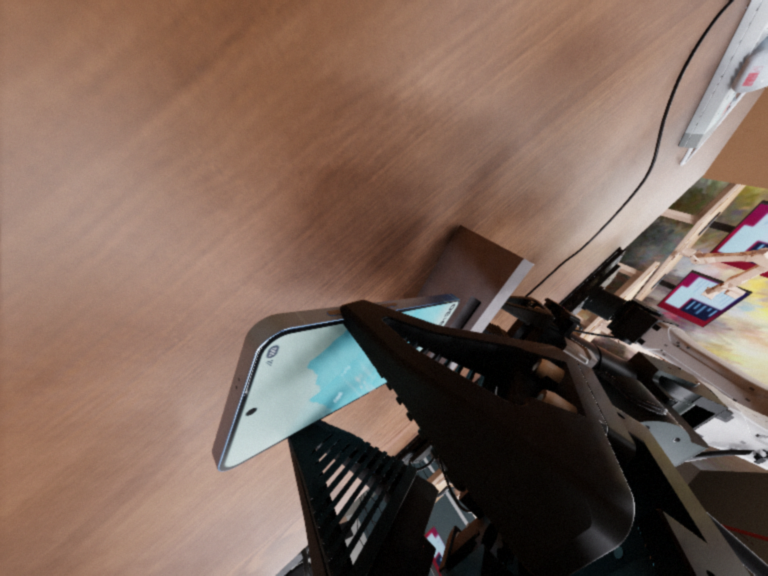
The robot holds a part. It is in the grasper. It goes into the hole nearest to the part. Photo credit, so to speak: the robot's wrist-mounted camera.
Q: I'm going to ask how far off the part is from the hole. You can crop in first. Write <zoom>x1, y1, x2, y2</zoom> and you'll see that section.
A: <zoom>110, 116, 570, 576</zoom>
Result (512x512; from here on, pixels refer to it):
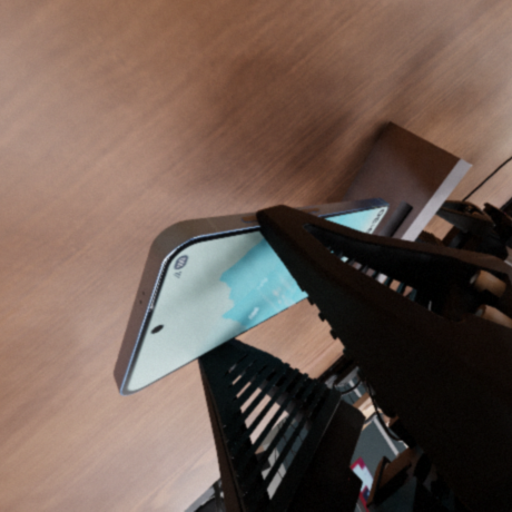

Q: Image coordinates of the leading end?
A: (361, 240)

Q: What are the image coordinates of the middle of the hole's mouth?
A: (381, 241)

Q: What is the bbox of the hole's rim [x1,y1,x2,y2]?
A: [353, 199, 413, 279]

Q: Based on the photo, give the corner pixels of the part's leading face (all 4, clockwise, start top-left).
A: (381, 201), (390, 207), (344, 275), (337, 268)

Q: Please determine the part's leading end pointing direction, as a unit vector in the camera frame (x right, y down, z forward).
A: [0.61, -0.02, 0.79]

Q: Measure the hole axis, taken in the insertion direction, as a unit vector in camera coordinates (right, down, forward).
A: [0.72, 0.10, 0.69]

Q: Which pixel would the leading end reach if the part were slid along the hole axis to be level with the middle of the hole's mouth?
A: (382, 239)

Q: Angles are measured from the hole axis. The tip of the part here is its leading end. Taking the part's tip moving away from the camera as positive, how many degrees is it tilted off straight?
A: 7°

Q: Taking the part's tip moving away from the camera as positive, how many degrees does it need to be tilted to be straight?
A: -7°

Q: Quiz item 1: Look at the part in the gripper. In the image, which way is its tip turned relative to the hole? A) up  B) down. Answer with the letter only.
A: A

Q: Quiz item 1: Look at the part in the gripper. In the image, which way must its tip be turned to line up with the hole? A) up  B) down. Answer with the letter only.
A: B

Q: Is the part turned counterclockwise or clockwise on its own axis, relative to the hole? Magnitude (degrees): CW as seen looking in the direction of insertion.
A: 0°
